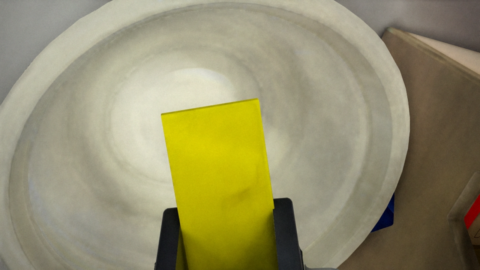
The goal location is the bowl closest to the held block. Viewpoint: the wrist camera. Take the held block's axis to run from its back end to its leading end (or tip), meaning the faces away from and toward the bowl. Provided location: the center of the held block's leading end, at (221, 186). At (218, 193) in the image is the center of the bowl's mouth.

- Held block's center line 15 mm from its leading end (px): (227, 215)
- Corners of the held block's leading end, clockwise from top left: (160, 113), (258, 97), (270, 245), (191, 260)

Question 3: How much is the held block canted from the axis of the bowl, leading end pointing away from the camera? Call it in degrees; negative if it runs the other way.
4

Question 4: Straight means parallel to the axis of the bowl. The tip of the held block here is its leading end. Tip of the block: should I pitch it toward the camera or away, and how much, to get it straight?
Toward, 4°
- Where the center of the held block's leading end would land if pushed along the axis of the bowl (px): (213, 166)

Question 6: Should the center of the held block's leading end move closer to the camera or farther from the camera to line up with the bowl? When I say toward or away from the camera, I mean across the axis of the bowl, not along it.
Farther

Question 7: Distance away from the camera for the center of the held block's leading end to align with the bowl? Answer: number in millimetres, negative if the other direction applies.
12.3
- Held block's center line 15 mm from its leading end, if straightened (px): (234, 215)

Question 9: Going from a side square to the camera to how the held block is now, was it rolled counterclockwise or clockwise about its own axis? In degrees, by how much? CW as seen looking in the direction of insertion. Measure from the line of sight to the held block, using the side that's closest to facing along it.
3° clockwise
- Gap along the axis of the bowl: 11.4 mm
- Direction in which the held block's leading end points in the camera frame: [-0.16, -0.49, 0.86]
